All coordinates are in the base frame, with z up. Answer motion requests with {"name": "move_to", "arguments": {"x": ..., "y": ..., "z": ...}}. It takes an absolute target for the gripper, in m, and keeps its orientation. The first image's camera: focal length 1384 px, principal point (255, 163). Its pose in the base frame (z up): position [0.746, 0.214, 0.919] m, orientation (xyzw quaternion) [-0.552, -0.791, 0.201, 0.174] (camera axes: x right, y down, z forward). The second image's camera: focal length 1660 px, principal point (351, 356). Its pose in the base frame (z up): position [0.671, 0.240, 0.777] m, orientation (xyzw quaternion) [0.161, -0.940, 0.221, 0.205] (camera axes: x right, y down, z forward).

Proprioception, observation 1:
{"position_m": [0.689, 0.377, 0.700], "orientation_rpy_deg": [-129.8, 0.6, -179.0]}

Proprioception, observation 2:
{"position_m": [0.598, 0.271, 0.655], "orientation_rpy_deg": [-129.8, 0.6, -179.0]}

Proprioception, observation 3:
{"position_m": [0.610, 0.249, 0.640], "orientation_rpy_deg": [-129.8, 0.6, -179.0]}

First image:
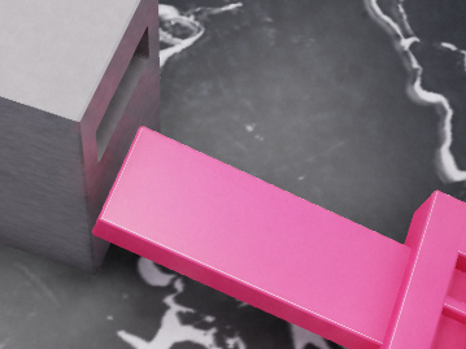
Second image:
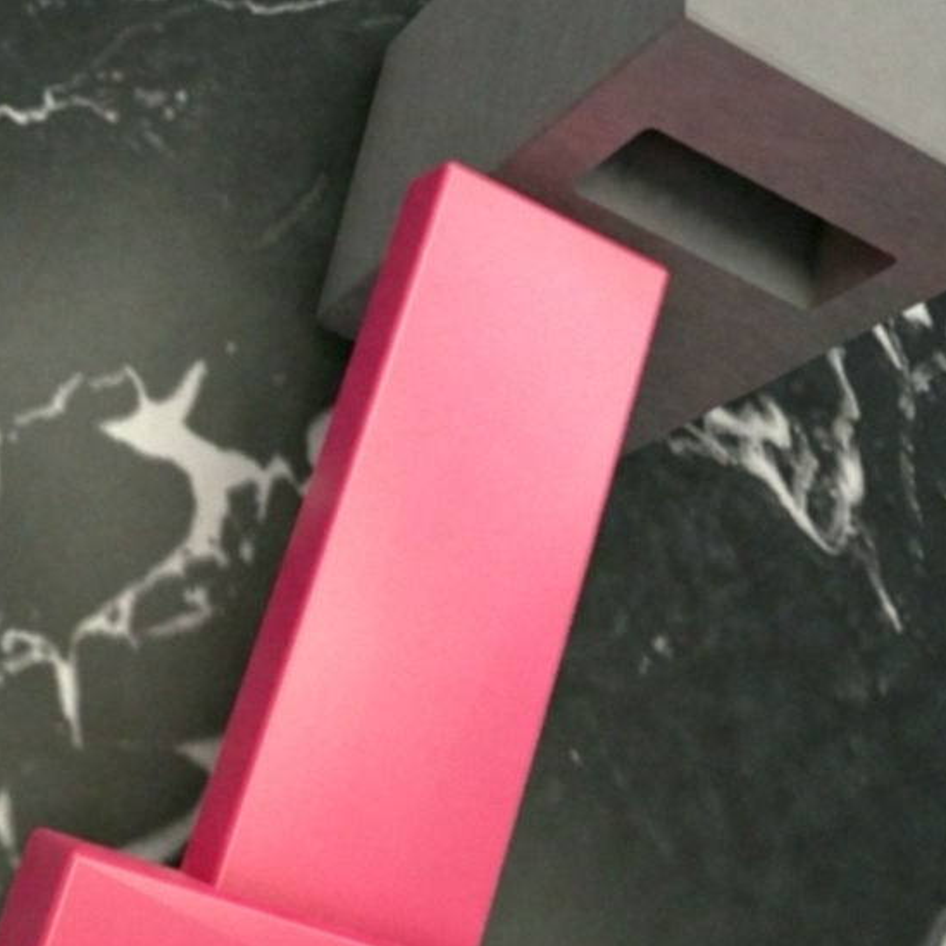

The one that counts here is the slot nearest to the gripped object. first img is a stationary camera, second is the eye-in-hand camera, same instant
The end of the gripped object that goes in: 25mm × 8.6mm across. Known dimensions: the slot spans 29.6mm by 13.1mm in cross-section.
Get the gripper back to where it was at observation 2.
{"name": "move_to", "arguments": {"x": 0.598, "y": 0.271, "z": 0.655}}
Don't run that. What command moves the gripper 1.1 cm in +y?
{"name": "move_to", "arguments": {"x": 0.610, "y": 0.260, "z": 0.640}}
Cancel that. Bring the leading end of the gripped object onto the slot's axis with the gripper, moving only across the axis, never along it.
{"name": "move_to", "arguments": {"x": 0.594, "y": 0.249, "z": 0.647}}
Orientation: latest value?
[-129.8, 0.6, -179.0]
